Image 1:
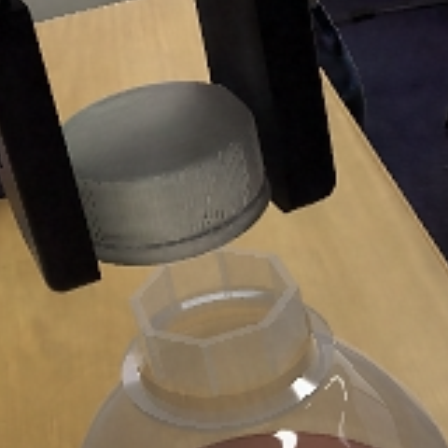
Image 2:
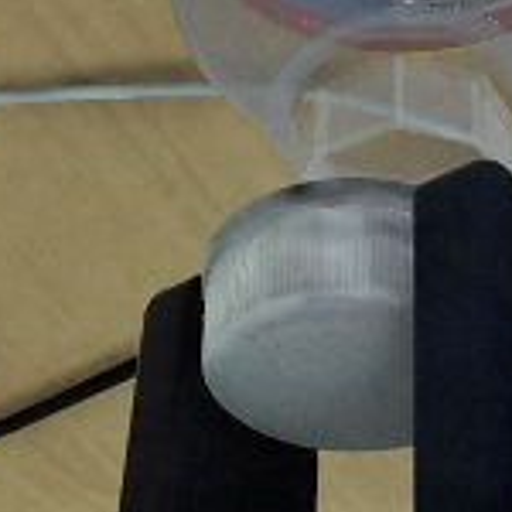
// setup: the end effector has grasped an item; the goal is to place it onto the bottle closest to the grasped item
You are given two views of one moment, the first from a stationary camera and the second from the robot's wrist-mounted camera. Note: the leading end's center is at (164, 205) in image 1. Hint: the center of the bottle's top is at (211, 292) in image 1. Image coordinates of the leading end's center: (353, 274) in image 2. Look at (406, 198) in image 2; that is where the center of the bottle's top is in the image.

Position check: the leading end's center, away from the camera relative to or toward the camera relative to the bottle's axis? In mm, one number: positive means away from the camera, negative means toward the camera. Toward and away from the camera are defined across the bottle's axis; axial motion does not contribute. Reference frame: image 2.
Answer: -3

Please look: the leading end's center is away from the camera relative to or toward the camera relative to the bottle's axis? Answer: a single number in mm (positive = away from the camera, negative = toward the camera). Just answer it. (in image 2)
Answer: -3

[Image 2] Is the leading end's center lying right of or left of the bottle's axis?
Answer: left

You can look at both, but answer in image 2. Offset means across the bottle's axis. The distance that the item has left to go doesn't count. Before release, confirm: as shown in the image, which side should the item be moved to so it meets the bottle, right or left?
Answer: Right
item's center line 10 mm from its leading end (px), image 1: (150, 141)
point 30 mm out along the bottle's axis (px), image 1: (170, 98)
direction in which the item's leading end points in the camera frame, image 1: [0.24, 0.83, 0.50]
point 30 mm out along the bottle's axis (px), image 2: (405, 451)
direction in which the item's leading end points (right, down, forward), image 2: [0.07, -0.82, 0.56]
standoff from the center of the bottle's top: 12 mm
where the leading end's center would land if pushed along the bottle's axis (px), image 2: (357, 176)
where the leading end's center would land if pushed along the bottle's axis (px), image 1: (182, 279)

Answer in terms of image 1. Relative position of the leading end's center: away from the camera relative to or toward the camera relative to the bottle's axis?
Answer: away

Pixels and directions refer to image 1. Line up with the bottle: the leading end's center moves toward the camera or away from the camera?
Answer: toward

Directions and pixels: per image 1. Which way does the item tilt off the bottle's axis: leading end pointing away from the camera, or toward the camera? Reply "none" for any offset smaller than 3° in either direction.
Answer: none
